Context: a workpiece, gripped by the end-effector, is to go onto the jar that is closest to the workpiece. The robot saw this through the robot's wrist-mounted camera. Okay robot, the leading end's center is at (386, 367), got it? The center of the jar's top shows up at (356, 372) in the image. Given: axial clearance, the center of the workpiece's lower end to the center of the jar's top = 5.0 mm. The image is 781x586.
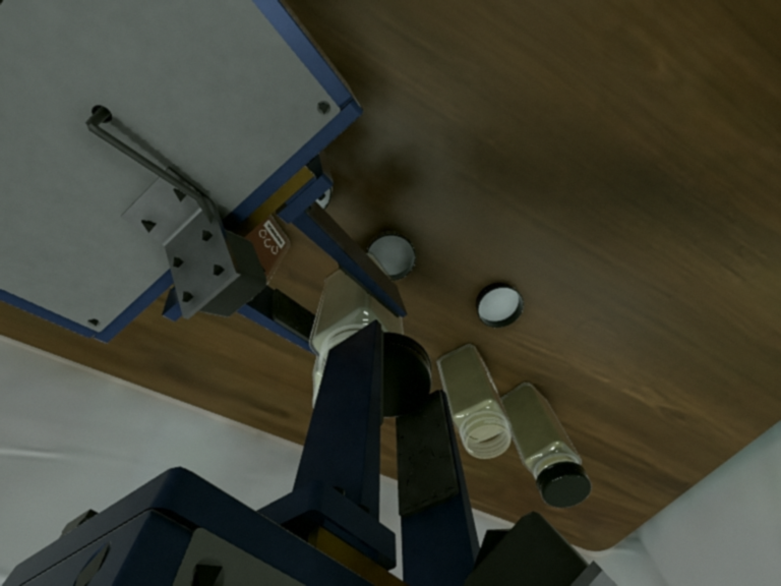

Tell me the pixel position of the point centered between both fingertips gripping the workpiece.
(389, 374)

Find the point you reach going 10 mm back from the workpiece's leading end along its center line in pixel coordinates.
(386, 382)

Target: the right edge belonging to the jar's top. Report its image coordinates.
(393, 372)

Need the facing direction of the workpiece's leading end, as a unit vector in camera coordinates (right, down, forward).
[0.02, -0.51, 0.86]

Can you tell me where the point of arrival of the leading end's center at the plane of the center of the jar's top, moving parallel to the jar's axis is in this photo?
(386, 361)

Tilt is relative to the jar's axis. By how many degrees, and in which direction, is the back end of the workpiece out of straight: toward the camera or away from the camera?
5°, away from the camera

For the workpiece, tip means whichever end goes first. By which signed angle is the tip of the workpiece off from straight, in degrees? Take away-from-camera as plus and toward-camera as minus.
-5°

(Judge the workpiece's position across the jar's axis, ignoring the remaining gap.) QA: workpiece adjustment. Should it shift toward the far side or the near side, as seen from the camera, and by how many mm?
Far side, 6.7 mm

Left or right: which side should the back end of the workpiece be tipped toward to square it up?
Right

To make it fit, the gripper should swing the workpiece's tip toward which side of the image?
Left
